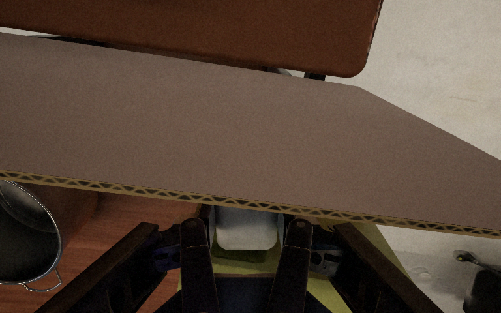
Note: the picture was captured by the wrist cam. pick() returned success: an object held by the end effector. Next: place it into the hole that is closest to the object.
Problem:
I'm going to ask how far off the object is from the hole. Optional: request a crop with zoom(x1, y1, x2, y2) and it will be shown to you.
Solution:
zoom(170, 140, 330, 300)
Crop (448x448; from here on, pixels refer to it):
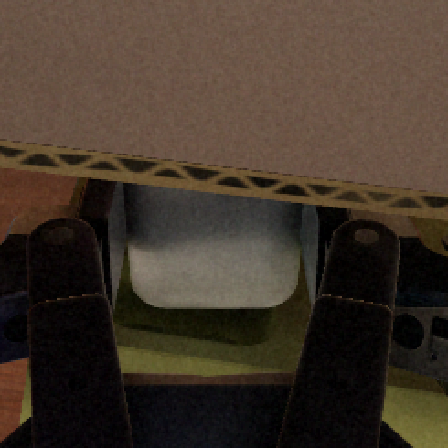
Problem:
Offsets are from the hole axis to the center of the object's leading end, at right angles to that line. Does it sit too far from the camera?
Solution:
Yes.
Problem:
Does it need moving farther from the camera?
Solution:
No.
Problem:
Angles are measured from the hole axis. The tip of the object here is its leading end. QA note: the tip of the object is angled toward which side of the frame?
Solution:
Right
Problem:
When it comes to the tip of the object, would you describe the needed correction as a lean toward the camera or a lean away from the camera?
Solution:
Toward
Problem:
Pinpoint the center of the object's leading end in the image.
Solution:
(214, 268)
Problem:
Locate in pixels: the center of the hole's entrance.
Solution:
(189, 297)
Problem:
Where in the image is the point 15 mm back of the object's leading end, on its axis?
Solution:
(214, 224)
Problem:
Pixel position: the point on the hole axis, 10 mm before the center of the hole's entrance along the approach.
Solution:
(196, 263)
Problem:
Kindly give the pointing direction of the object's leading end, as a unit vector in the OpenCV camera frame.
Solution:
[0.00, 0.81, 0.58]
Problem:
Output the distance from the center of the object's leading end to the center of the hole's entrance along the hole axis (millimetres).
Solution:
7.8
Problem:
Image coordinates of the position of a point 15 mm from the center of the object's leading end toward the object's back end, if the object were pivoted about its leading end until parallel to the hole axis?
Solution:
(226, 215)
